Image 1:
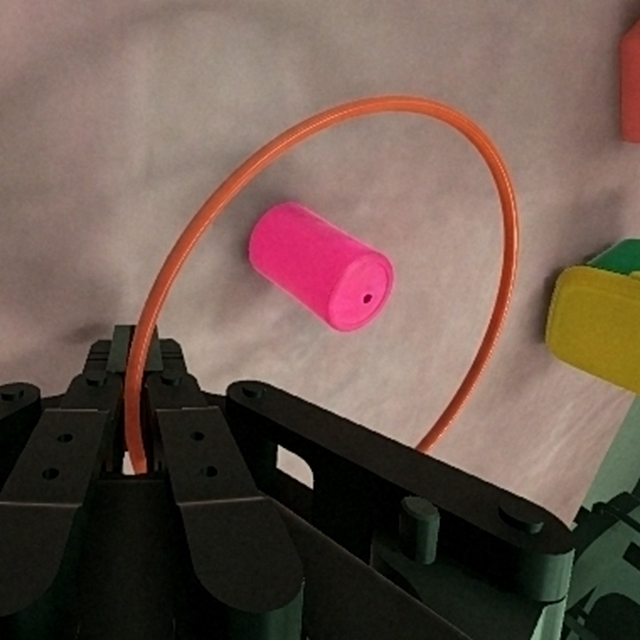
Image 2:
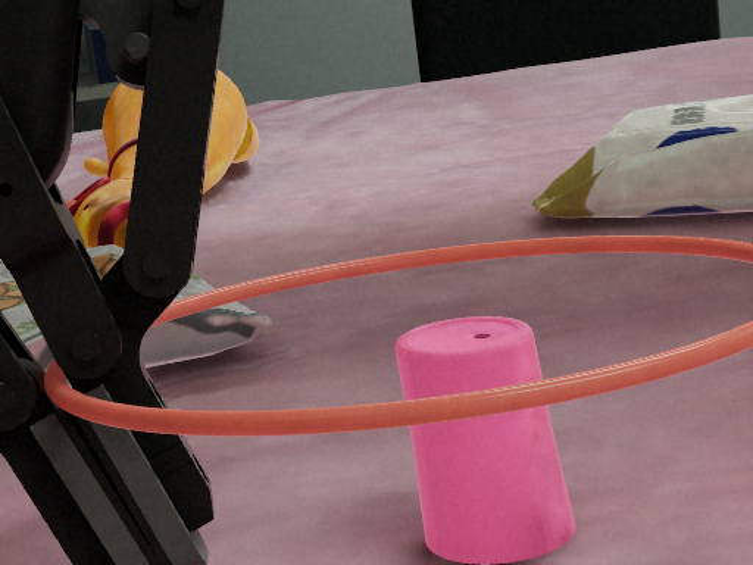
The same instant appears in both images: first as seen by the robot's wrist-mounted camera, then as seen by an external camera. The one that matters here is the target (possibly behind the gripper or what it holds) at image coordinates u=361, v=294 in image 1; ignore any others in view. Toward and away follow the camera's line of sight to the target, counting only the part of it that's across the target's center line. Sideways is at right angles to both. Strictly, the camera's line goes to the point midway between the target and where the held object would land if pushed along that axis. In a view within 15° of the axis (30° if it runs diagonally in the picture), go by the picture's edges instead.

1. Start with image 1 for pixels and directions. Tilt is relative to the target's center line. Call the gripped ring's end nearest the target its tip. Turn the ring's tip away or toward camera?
toward

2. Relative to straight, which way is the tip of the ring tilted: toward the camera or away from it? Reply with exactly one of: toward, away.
away

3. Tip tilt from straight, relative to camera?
2° away from the camera.

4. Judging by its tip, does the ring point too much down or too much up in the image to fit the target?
down

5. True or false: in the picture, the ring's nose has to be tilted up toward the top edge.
True

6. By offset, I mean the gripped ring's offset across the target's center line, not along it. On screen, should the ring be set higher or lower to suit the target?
higher

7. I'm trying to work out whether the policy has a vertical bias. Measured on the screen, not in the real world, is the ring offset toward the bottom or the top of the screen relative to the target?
Bottom
